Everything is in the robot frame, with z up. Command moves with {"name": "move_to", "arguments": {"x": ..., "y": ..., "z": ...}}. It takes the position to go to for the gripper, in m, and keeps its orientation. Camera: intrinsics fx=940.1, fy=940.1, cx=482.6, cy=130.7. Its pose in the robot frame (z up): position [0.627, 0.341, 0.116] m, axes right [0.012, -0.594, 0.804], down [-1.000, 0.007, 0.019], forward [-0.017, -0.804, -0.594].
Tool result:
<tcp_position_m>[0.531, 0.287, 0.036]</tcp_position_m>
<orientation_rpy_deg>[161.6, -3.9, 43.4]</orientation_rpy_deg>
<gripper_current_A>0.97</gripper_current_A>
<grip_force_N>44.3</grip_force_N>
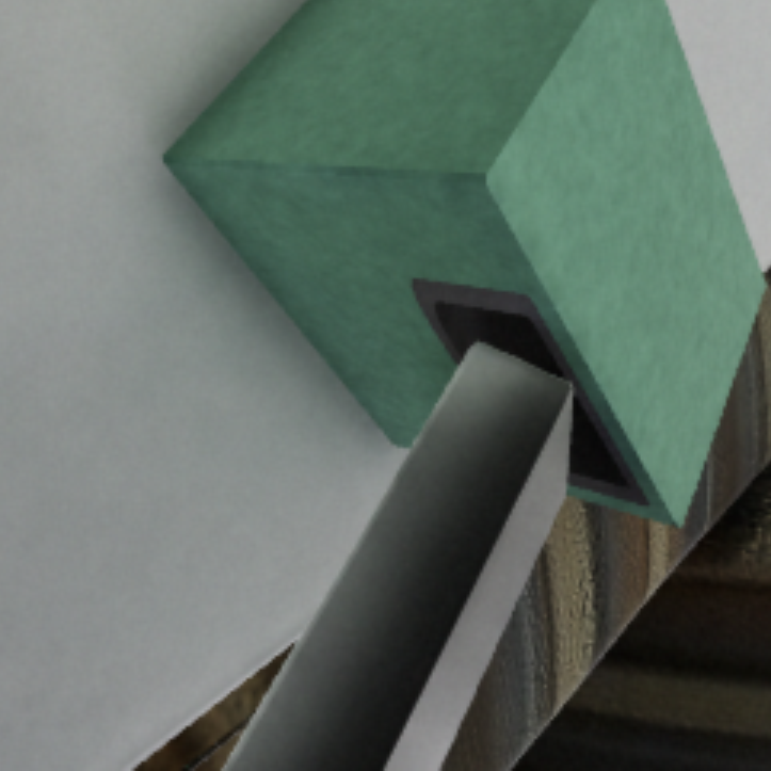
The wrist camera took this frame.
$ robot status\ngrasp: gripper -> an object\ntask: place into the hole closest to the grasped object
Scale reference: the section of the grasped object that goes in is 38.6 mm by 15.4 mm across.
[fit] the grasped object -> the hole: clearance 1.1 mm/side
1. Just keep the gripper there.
{"name": "move_to", "arguments": {"x": 0.531, "y": 0.287, "z": 0.036}}
